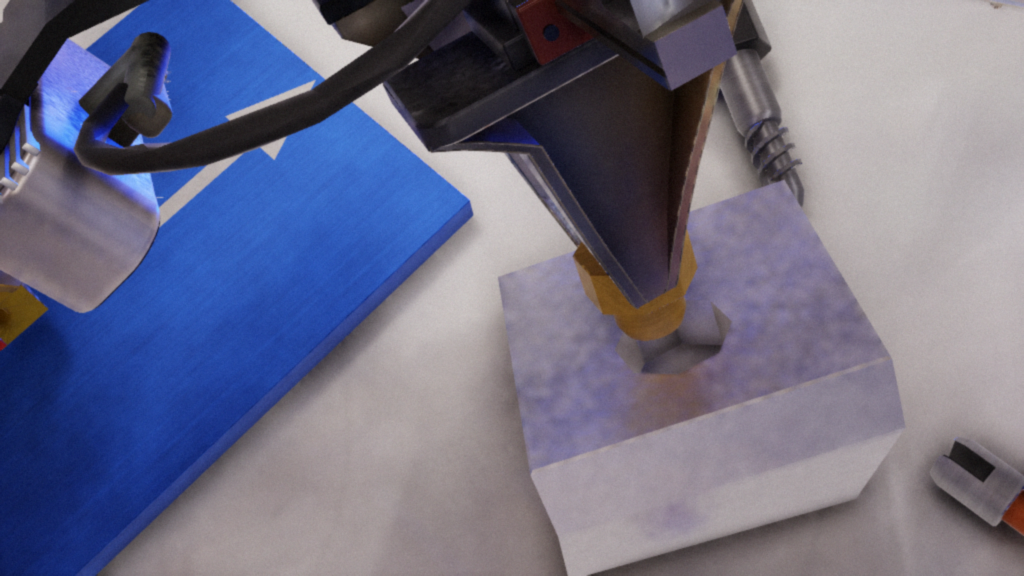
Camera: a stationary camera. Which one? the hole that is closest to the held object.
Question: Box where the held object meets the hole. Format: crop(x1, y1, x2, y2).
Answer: crop(510, 190, 760, 440)
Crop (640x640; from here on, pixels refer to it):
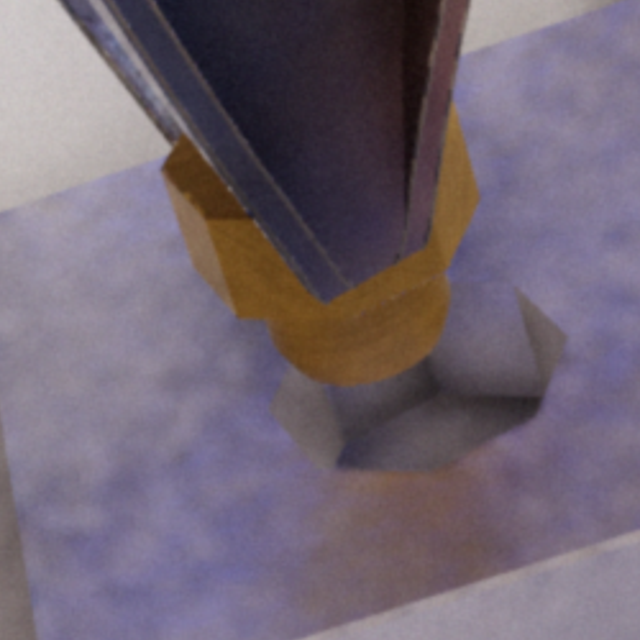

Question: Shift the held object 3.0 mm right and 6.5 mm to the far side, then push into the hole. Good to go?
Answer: No. That move goes the wrong way. Shift the held object 3.0 mm right and 6.5 mm to the near side. Then slide it straight in.

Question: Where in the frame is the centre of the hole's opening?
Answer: [416, 373]

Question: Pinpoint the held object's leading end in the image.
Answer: [367, 336]

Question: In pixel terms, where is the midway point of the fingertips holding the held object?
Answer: [312, 201]

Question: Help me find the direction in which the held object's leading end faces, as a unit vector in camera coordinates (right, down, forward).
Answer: [0.30, 0.79, 0.54]

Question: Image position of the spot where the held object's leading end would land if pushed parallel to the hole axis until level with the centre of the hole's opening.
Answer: [368, 340]
